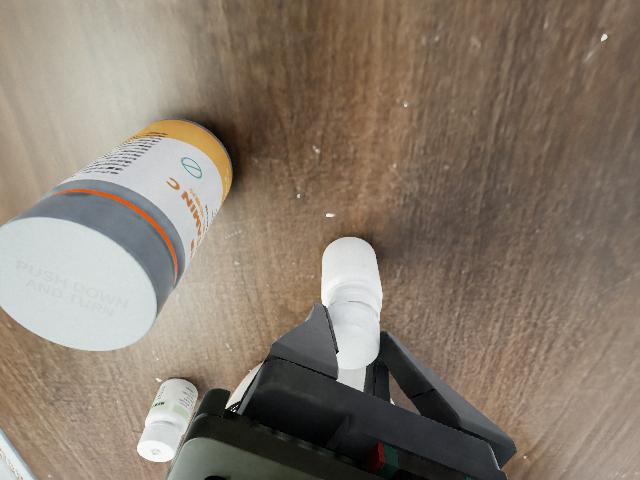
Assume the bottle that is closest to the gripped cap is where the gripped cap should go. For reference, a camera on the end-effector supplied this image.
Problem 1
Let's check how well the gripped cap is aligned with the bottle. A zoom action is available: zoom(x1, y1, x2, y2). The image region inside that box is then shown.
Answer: zoom(270, 250, 390, 370)
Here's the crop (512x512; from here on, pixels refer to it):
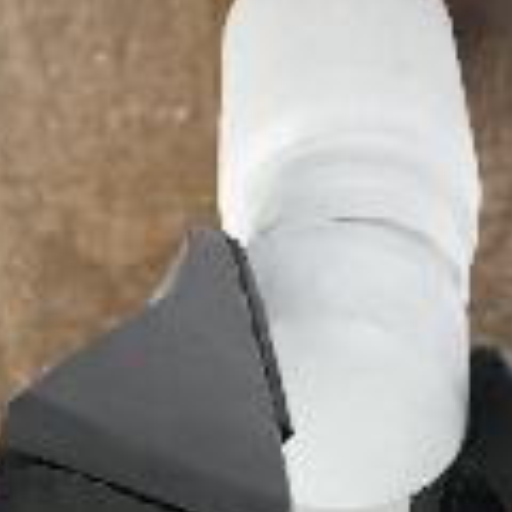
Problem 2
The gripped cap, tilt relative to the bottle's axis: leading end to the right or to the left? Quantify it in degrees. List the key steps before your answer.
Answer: Leading end at (335, 319)
10 mm back along its center line: (330, 384)
If it were straight, that would be at (339, 384)
The difference has a component of 8.8 px to the left
At about 9.24 px/mm, that's 8.8 / 9.24 = 1.0 mm
Its back end leans asin(1.0 / 10) = 6° that way, so its leading end points to the right
Final answer: Right, 6 degrees
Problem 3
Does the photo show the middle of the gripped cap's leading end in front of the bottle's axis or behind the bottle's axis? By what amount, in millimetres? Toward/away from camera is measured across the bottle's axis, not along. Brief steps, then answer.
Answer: Leading end at (335, 319), bottle at (356, 299)
Gap along the axis ≈ 3.6 mm
Pushed straight on, it lands at (334, 297)
Its miss has a component of 3.4 px toward the viewer
Scale that way ≈ 6.49 px/mm
Offset = 3.4 / 6.49 = 0.5 mm
Final answer: In front, 0.5 mm
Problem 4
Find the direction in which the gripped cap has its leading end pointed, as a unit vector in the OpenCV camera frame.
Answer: [0.12, -0.52, 0.85]
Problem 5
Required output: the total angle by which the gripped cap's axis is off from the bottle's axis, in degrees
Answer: 5 degrees
